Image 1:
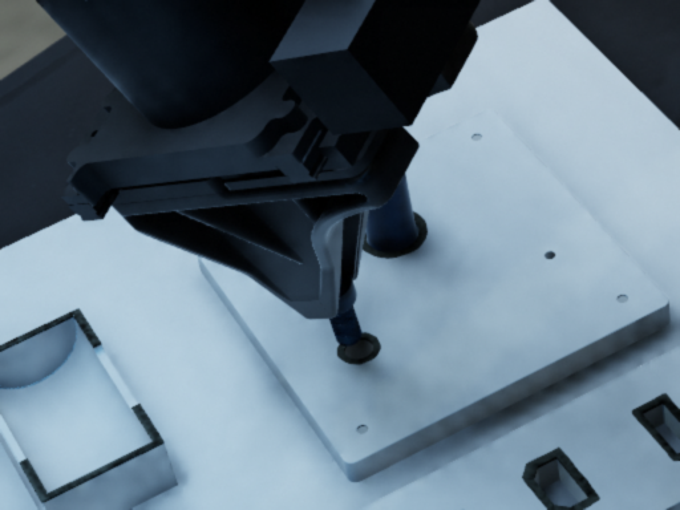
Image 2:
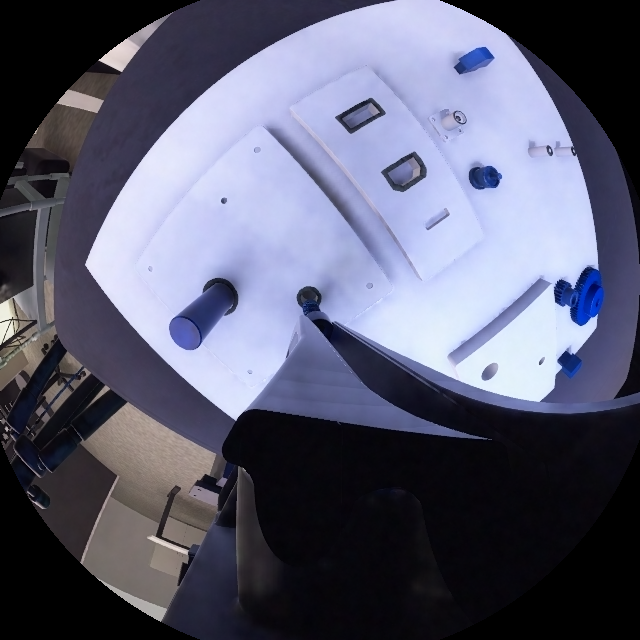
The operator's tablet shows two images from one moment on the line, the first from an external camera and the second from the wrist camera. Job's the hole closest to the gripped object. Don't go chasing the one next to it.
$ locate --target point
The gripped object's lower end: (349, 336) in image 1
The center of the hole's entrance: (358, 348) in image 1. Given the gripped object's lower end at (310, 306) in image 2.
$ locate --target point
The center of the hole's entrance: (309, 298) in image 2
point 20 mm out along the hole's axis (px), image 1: (348, 303)
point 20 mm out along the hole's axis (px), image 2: (307, 313)
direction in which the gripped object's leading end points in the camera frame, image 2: [-0.16, -0.43, 0.89]
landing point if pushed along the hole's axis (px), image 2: (310, 301)
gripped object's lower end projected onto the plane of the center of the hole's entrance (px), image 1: (352, 349)
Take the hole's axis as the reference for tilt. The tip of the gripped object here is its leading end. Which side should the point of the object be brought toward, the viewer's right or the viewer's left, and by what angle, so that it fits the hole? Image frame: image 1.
The viewer's left, 3°
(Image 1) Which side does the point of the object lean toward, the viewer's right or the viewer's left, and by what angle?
The viewer's right, 3°
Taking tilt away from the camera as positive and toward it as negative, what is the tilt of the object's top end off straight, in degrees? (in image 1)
-8°
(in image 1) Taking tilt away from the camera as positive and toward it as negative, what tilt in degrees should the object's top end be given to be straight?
+8°
